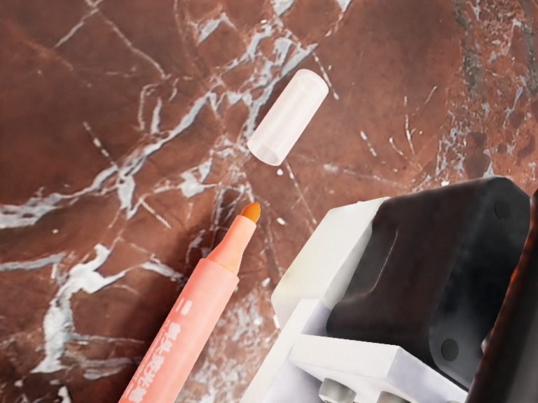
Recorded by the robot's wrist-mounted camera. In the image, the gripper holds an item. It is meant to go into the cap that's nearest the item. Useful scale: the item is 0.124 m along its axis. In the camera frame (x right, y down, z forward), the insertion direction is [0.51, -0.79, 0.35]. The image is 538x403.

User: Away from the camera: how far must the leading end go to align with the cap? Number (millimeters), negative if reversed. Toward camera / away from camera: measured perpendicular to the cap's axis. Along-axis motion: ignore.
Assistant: +2.5
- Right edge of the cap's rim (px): (277, 162)

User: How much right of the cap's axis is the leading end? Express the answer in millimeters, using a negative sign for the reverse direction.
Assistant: +7.7

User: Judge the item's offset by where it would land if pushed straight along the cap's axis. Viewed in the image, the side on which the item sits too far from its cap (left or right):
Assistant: Right
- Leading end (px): (256, 204)

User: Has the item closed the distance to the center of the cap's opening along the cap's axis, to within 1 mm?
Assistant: No
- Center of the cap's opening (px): (263, 153)
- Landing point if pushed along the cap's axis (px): (283, 162)
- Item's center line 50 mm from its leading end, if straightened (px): (174, 327)
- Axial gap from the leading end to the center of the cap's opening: 18.8 mm

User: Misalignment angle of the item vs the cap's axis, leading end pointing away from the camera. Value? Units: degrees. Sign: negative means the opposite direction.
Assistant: -1

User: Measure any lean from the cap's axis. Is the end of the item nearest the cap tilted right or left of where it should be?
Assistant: left
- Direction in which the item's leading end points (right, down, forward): [0.45, -0.83, 0.33]
